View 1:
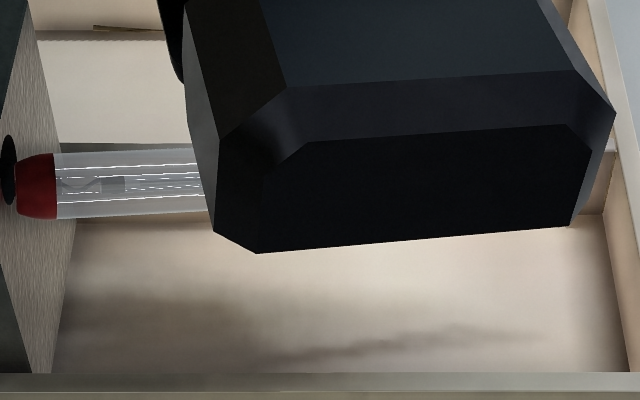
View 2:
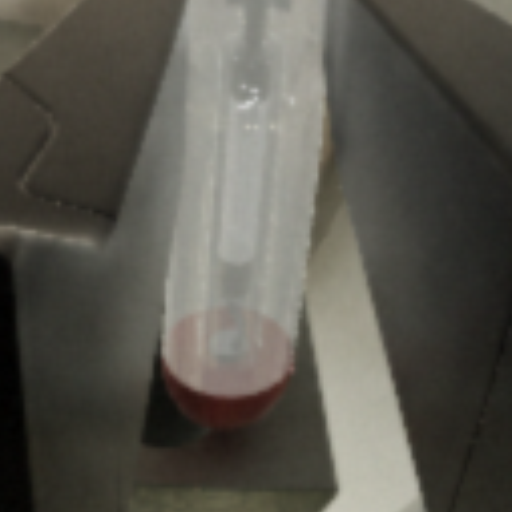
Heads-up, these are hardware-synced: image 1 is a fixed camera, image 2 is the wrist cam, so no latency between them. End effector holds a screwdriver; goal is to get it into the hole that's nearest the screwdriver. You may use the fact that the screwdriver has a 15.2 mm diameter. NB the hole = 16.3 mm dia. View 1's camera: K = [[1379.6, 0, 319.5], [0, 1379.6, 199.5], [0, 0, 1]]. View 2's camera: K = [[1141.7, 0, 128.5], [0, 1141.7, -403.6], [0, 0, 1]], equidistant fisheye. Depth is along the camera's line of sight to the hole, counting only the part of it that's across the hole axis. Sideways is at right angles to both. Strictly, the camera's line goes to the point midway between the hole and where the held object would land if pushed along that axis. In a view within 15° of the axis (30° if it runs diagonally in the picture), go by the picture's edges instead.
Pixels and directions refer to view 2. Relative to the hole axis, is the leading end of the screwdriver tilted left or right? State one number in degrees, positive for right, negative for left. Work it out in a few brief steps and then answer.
Leading end at (223, 396)
50 mm back along its center line: (252, 63)
If it were straight, that would be at (374, 117)
The difference has a component of 134.2 px left
At about 10.46 px/mm, that's 134.2 / 10.46 = 12.8 mm
Its rear end leans asin(12.8 / 50) = 15° that way, so its leading end points right
Answer: 15
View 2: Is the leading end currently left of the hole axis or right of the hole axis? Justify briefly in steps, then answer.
Leading end at (223, 396), hole at (156, 392)
Gap along the axis ≈ 3.0 mm
Pushed straight in, it lands at (216, 408)
Its miss has a component of 60.9 px right
Scale that way ≈ 8.21 px/mm
Offset = 60.9 / 8.21 = 7.4 mm
Answer: right
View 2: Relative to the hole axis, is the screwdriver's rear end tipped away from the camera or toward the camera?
away
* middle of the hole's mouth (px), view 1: (8, 169)
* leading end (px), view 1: (15, 188)
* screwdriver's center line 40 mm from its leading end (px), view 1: (191, 179)
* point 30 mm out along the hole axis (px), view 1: (139, 169)
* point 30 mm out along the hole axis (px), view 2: (227, 249)
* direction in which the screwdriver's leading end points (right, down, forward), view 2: [-0.01, 0.99, 0.17]
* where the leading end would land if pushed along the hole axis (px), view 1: (2, 188)
